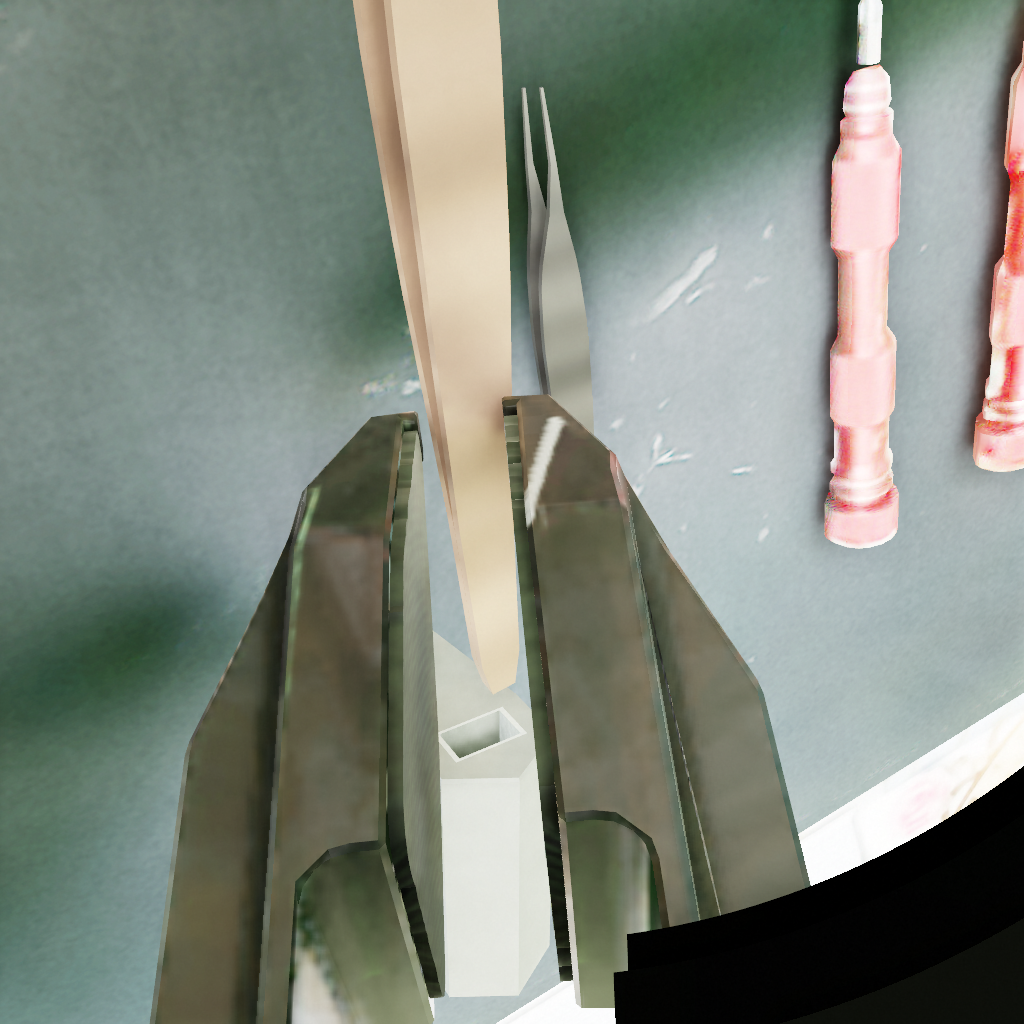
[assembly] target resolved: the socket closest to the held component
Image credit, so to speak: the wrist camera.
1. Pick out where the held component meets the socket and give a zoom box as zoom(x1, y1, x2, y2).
zoom(240, 390, 730, 880)
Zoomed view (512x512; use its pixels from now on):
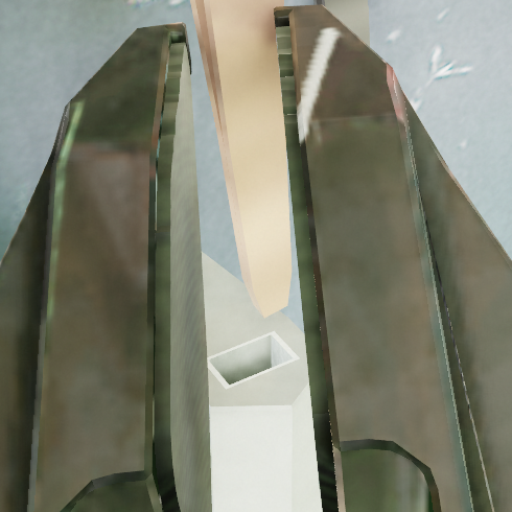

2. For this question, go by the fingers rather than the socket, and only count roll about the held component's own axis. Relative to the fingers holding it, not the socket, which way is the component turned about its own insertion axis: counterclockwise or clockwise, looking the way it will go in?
Counterclockwise

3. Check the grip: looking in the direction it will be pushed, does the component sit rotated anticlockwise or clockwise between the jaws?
It sits rotated anticlockwise between the jaws.

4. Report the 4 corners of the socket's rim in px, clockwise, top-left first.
(208, 359), (271, 334), (293, 358), (229, 385)

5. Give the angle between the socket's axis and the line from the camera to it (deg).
49

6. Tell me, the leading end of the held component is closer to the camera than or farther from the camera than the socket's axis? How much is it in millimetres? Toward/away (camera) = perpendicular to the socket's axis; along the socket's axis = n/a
2.9 mm closer

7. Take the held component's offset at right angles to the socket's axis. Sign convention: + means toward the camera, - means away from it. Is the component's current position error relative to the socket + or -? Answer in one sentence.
The error is +.

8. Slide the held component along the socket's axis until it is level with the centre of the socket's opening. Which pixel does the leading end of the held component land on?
(270, 374)

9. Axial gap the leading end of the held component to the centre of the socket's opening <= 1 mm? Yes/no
no

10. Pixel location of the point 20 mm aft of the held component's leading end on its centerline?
(256, 183)

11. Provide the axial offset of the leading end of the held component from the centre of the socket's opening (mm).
10.7

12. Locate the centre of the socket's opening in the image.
(250, 359)

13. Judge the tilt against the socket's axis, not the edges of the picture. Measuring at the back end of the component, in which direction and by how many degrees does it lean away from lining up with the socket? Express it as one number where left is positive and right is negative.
+4°

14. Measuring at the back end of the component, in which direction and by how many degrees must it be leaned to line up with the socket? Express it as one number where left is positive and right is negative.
-4°

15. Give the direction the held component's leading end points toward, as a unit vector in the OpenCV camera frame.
[0.07, 0.75, 0.66]

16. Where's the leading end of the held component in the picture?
(270, 305)

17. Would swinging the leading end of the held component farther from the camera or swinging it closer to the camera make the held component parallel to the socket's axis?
closer

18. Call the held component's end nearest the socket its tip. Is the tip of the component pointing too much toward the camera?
No

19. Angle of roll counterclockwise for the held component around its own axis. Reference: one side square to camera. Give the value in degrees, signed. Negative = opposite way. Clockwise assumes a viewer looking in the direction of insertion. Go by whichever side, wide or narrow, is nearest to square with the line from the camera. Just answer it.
+27

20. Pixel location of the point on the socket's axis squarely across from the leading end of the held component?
(249, 290)

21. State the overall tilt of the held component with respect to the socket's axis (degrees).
12
